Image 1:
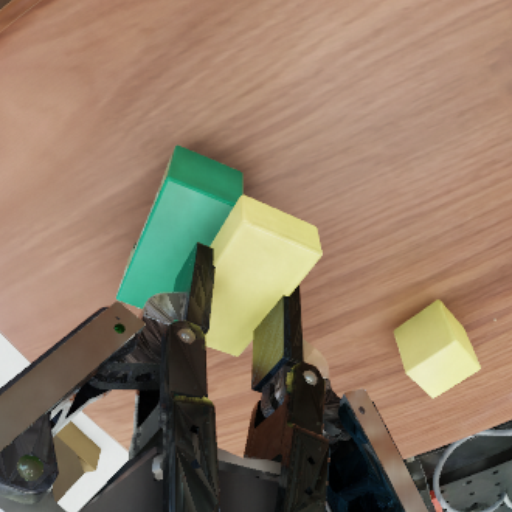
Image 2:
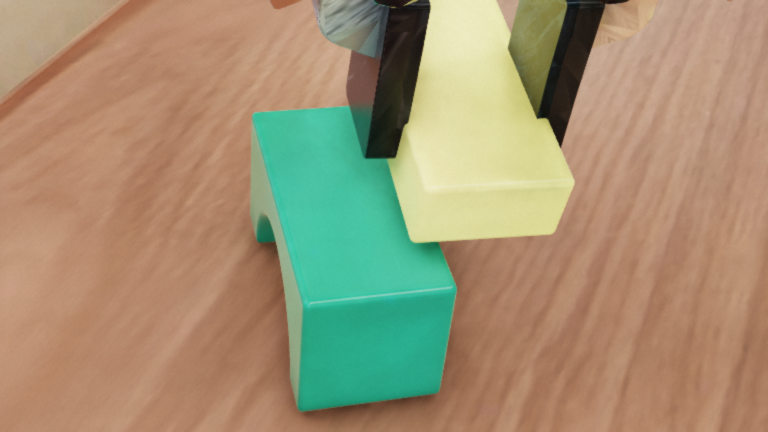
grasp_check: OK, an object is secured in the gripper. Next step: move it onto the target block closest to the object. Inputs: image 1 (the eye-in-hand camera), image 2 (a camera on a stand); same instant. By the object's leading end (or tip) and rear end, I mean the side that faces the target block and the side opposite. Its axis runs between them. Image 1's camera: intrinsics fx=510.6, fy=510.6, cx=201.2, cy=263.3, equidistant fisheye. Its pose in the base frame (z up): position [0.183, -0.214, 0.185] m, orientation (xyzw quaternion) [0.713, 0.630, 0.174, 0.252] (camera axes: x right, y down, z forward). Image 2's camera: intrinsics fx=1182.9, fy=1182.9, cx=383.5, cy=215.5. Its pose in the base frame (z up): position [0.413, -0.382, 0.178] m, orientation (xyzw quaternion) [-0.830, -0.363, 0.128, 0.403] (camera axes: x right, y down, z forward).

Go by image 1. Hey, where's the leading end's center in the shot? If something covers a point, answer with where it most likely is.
[240, 269]
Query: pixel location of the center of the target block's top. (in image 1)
[173, 257]
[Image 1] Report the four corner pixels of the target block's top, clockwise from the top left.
[166, 176], [245, 209], [180, 324], [113, 299]
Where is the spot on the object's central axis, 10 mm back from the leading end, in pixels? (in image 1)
[239, 288]
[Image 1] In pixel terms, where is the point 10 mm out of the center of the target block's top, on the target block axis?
[170, 273]
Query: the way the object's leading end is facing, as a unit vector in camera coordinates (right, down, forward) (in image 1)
[0.09, -0.67, 0.74]
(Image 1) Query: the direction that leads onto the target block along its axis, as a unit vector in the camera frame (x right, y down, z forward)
[0.07, -0.58, 0.81]
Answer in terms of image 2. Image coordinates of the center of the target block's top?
[346, 192]
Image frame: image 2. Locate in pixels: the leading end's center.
[446, 132]
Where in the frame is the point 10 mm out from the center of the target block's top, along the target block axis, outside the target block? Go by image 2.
[349, 151]
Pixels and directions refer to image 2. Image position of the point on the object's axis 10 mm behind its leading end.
[455, 95]
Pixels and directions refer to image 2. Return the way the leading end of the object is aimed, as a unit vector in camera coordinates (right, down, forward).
[-0.13, 0.69, 0.72]
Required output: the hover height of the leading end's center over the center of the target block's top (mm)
5.4 mm
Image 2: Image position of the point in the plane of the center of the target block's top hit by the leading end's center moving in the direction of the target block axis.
[443, 153]
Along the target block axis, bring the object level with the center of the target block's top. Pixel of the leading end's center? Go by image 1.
[240, 260]
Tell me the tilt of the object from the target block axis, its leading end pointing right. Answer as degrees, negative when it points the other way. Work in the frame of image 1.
1
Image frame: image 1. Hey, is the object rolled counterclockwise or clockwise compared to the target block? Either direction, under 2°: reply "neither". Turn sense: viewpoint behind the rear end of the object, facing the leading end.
neither
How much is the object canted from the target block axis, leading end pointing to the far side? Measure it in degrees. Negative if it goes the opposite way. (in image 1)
-7
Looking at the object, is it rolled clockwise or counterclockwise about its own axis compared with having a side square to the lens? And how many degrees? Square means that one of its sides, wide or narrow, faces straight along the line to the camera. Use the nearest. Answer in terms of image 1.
Clockwise, 25°
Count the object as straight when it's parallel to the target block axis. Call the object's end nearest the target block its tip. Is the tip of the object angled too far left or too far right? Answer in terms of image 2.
Too far left
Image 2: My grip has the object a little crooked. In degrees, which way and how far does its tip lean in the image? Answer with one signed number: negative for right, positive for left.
3°
